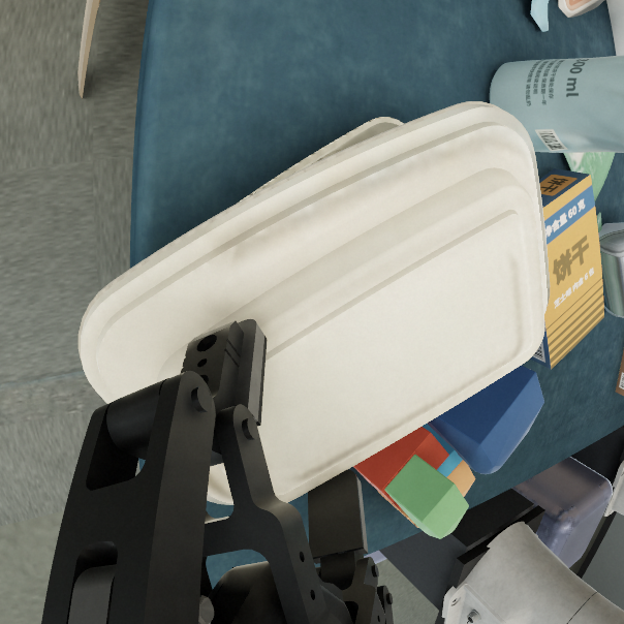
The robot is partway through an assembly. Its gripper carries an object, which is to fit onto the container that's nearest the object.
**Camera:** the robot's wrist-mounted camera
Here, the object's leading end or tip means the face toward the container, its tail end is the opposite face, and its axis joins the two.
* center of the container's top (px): [311, 293]
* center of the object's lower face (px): [350, 315]
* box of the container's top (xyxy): [74, 102, 465, 486]
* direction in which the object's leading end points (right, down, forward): [-0.36, -0.58, 0.73]
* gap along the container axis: 39.7 mm
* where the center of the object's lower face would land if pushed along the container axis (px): [301, 292]
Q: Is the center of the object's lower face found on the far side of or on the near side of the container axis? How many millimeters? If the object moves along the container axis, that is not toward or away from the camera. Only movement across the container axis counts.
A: 4.9 mm to the near side
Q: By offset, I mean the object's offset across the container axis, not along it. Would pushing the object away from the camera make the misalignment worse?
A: No
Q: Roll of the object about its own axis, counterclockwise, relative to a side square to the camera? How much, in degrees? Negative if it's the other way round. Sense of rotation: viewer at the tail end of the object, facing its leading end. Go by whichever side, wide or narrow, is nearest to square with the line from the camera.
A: -16
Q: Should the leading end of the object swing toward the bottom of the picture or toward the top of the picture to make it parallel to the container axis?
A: down
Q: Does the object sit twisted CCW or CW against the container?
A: It sits twisted 4° CW.
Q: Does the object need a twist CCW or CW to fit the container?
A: It needs a 4° twist CCW.
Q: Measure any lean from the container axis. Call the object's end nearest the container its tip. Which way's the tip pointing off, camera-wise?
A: Away from the camera.
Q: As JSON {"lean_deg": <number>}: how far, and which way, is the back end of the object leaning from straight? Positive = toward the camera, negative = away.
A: {"lean_deg": 5}
